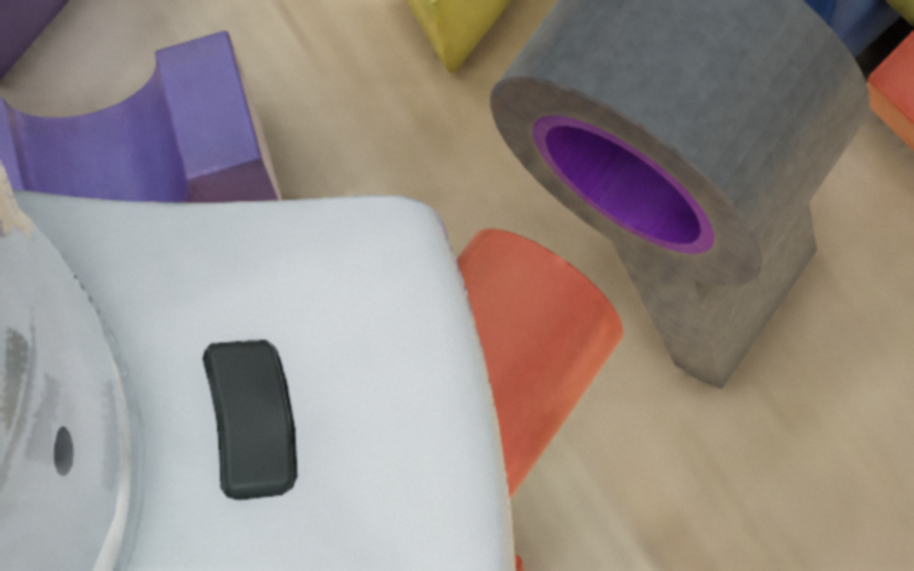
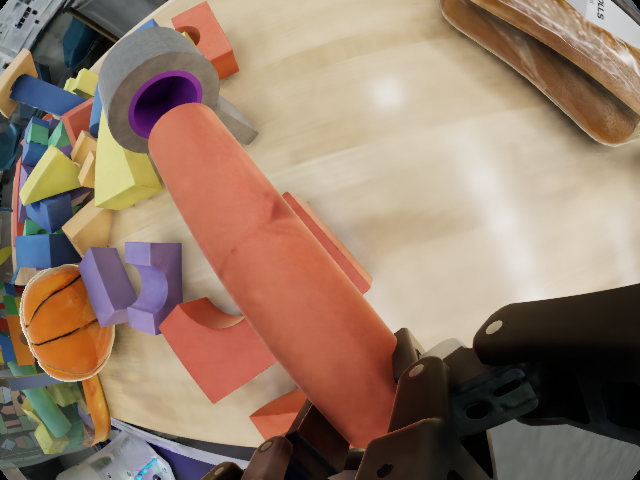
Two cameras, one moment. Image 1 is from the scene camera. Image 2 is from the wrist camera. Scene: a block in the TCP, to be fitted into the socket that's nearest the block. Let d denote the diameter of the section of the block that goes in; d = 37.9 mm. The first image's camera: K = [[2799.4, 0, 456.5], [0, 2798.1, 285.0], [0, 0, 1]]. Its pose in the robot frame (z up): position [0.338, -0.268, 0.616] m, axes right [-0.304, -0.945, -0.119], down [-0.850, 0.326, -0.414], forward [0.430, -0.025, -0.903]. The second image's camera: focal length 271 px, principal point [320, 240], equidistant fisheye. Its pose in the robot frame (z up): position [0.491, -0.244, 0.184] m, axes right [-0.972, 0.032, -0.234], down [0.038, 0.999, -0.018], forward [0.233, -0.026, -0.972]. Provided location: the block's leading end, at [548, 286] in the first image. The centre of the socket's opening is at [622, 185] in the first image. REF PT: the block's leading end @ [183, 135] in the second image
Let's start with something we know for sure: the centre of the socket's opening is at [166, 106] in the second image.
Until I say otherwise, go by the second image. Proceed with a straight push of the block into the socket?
No. Tilt the block's back end 3° further from the camera, pivoting on its leading end. Then push it straight in.
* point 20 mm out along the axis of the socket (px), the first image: [569, 259]
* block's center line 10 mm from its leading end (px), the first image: [521, 323]
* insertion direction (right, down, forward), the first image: [0.56, -0.78, 0.28]
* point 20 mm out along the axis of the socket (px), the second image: [178, 126]
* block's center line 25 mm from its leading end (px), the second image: [202, 166]
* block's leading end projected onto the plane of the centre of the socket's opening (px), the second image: [165, 106]
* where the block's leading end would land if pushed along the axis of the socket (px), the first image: [621, 184]
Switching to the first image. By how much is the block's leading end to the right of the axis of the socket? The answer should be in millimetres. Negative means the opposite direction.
-0.3
